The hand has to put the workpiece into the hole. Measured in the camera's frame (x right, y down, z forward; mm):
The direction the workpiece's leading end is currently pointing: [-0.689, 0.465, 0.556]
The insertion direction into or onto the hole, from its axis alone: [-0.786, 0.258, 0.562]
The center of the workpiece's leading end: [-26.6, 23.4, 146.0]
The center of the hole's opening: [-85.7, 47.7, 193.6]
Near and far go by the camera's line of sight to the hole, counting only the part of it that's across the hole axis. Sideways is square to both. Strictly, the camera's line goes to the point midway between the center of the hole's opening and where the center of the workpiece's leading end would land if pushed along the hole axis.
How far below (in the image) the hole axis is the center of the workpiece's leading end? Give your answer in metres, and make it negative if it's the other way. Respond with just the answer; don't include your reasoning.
-0.0040

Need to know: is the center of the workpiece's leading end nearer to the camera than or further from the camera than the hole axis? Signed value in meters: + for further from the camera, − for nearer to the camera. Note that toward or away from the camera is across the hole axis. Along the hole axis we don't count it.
-0.0042

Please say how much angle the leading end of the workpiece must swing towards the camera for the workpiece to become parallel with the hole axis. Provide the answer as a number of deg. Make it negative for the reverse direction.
+2.7

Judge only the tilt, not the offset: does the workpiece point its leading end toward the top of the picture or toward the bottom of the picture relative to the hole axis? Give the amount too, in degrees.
down, 12.9°
